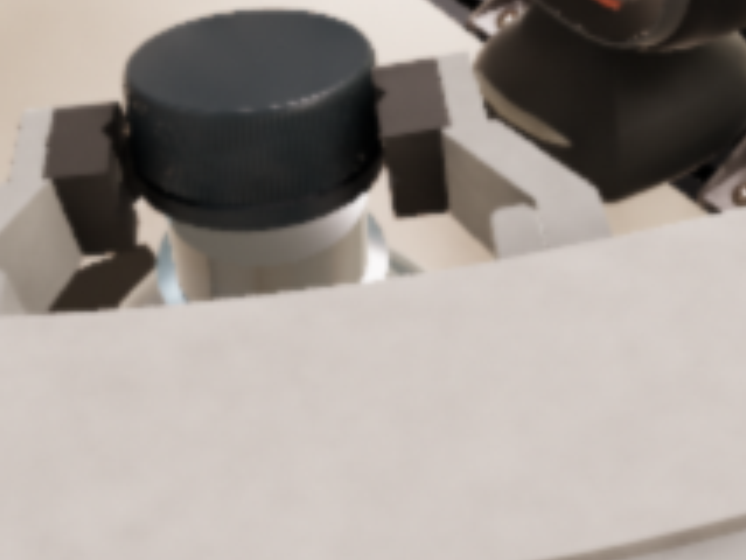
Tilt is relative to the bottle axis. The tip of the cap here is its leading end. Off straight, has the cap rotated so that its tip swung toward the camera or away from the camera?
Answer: Toward the camera
